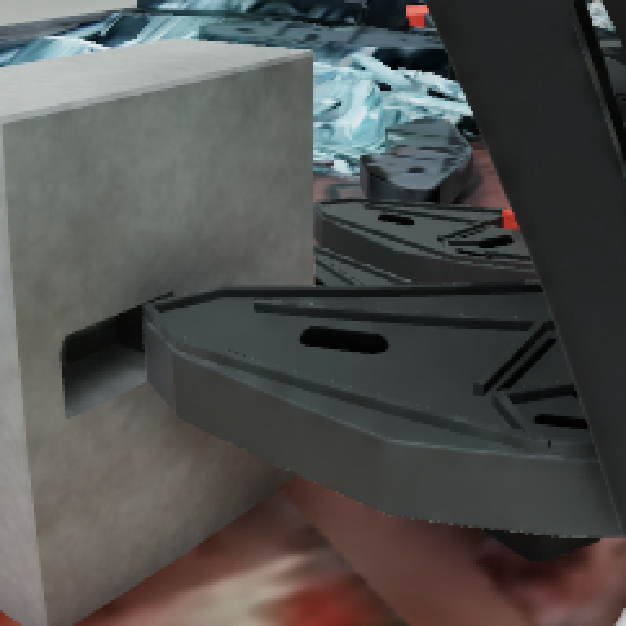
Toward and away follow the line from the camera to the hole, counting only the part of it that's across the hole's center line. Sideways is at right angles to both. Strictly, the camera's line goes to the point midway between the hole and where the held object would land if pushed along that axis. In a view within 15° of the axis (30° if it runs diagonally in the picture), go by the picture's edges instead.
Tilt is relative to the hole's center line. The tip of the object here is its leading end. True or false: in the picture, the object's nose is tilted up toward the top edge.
False
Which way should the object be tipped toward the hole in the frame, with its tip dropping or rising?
rising
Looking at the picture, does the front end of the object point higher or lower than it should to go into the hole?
lower
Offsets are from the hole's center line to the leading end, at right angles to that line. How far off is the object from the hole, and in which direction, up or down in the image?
2.8 mm up
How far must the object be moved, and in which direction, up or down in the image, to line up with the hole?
2.8 mm down
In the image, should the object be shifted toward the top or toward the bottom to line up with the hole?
Toward the bottom
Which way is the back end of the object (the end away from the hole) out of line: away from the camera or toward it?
Away from the camera
